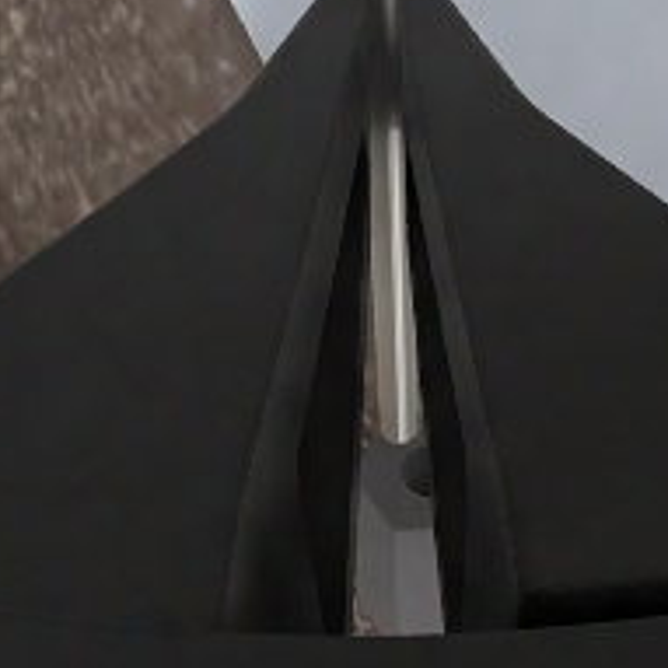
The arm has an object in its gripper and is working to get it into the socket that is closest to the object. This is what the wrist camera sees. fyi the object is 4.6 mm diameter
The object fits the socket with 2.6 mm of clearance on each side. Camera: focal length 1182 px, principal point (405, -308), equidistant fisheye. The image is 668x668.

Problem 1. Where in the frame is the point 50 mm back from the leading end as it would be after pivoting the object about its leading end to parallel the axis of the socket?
(393, 121)
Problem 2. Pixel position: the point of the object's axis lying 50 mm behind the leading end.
(387, 122)
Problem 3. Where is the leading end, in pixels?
(399, 433)
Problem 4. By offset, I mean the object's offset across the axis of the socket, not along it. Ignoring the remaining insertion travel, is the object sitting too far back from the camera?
No.
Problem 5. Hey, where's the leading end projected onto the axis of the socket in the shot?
(439, 415)
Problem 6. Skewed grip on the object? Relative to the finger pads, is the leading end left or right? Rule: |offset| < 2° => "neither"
neither
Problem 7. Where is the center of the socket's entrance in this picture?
(438, 470)
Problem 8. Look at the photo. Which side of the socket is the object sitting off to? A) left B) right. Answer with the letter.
A
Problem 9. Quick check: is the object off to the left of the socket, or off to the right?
It's off to the left.
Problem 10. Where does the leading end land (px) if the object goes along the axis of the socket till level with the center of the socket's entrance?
(400, 487)
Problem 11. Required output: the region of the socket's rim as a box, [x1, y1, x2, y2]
[401, 443, 475, 499]
